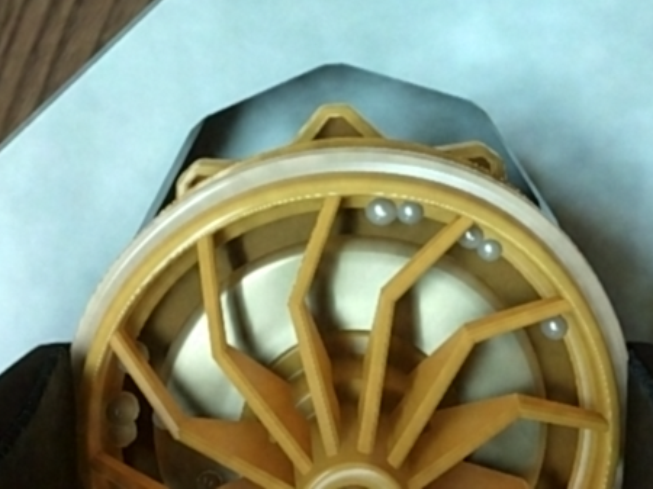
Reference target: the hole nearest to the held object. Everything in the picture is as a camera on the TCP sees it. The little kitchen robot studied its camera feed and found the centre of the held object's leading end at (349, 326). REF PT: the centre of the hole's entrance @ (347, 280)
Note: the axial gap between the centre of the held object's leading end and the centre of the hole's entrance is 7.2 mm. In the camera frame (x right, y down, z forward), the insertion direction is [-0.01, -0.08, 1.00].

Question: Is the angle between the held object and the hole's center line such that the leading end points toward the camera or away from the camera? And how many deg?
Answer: toward, 4 deg
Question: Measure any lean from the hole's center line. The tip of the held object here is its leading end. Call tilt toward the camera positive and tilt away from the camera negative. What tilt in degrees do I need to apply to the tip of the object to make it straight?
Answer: -4°
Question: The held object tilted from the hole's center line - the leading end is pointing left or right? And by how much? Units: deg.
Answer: 0 deg
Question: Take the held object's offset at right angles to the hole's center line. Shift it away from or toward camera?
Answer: Toward
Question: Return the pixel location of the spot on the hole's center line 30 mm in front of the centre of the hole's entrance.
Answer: (341, 377)
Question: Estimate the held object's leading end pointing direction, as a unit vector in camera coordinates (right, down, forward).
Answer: [-0.02, -0.15, 0.99]
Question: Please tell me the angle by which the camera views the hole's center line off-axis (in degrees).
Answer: 16 deg
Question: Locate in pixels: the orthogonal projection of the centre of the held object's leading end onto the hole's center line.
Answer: (346, 298)
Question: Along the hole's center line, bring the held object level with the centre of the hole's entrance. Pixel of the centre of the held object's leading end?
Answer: (350, 306)
